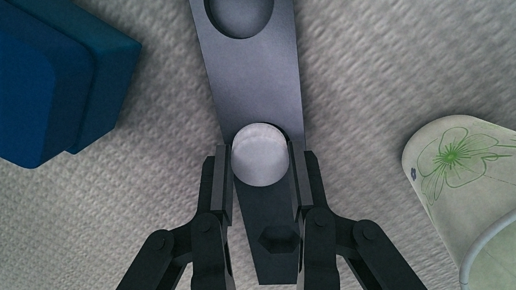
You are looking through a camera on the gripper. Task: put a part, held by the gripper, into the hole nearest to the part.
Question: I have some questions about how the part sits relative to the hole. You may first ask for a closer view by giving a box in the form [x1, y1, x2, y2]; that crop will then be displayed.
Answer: [200, 80, 320, 200]
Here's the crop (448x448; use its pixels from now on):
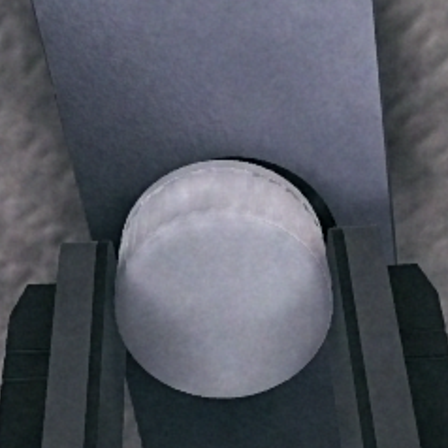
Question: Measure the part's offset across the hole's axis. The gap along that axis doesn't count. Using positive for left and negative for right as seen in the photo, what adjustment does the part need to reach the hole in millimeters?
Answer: -2.3 mm
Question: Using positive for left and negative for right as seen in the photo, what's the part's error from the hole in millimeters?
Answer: +2.3 mm
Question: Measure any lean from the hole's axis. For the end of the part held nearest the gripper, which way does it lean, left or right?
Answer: right
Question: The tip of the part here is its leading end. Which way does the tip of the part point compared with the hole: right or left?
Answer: Left
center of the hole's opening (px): (237, 252)
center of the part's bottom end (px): (222, 253)
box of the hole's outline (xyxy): [135, 157, 340, 338]
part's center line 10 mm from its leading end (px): (222, 284)
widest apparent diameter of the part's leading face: 203 px
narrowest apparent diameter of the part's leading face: 179 px
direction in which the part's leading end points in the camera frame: [-0.01, -0.45, 0.89]
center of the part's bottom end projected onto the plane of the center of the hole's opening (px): (223, 248)
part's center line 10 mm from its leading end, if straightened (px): (216, 284)
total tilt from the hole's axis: 5.2 deg
